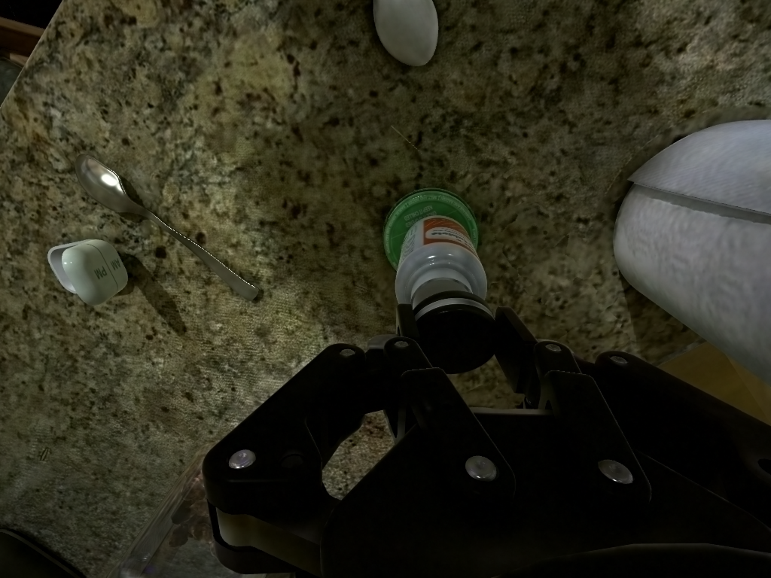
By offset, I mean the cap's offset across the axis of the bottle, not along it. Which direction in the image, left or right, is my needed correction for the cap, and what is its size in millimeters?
Left, 2.7 mm
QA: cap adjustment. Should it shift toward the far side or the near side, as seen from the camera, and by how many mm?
Near side, 4.9 mm
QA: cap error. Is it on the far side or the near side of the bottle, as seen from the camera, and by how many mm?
Far side, 4.9 mm
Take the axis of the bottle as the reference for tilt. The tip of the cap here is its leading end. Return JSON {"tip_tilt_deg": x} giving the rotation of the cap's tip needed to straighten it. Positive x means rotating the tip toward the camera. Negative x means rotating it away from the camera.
{"tip_tilt_deg": -14}
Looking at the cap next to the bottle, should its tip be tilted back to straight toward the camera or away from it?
Its tip should be tilted back away from the camera.
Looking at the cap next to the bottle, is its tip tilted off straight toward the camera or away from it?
Its tip is tilted off toward the camera.
